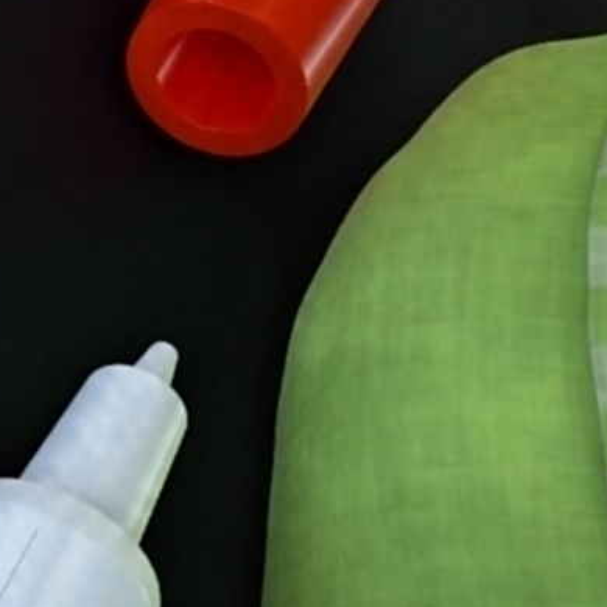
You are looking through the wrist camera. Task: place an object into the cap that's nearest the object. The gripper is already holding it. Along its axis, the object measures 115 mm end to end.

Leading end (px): (165, 350)
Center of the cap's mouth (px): (214, 81)
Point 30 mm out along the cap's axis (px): (80, 313)
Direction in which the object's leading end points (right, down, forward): [0.46, -0.65, 0.61]
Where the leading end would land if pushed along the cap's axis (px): (274, 141)

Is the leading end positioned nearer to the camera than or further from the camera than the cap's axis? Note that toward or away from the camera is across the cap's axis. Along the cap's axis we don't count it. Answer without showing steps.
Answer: Further

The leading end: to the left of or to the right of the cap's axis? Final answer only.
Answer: Right

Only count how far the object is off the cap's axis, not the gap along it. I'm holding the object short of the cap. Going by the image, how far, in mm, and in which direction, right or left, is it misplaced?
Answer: 7 mm, right

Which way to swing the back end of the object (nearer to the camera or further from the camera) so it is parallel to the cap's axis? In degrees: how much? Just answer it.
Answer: 1 degree further

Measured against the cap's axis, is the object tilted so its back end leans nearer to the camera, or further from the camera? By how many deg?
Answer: 1 degree nearer
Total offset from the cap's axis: 7 mm
